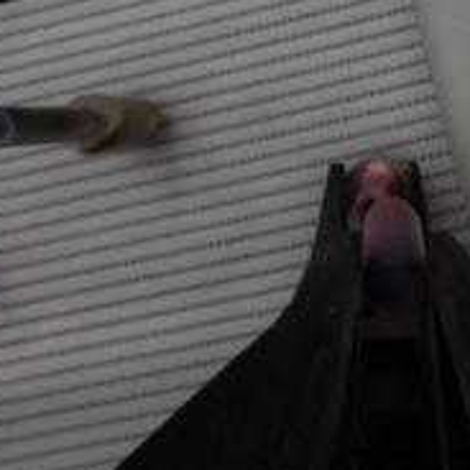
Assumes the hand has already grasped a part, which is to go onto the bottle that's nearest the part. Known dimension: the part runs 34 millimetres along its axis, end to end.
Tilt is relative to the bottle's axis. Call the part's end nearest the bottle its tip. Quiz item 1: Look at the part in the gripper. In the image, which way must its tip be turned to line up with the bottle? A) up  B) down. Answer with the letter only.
B
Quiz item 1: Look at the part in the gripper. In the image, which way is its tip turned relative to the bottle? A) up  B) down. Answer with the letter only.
A
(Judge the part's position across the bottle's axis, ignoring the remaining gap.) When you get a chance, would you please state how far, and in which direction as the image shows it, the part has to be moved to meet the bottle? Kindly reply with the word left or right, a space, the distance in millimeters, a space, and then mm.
left 7.2 mm
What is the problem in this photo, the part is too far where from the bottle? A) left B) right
B
